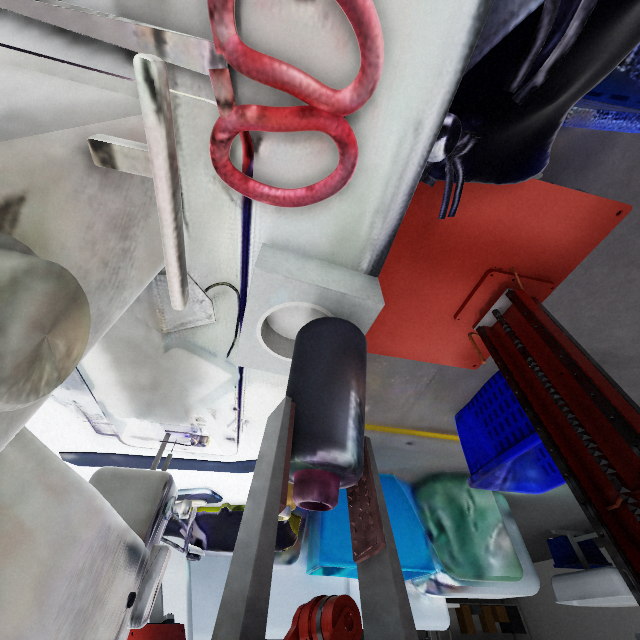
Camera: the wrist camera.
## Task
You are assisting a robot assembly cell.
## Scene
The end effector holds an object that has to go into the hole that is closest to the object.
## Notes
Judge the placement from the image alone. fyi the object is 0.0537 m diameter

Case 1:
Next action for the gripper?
Swing the object's tail end 5° to the right, pivoting on its leading end. Move the object 24.7 mm to the left. Then guide it straight in.
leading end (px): [331, 341]
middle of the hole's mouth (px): [299, 335]
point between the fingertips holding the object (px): [320, 429]
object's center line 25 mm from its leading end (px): [328, 367]
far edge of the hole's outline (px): [299, 360]
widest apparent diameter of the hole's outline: 77 px
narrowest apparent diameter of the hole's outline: 54 px
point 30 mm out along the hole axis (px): [296, 366]
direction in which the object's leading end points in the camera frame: [0.10, -0.67, 0.74]
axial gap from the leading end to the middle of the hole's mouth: 5.3 mm
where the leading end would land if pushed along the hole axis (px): [331, 336]
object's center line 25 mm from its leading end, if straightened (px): [331, 367]
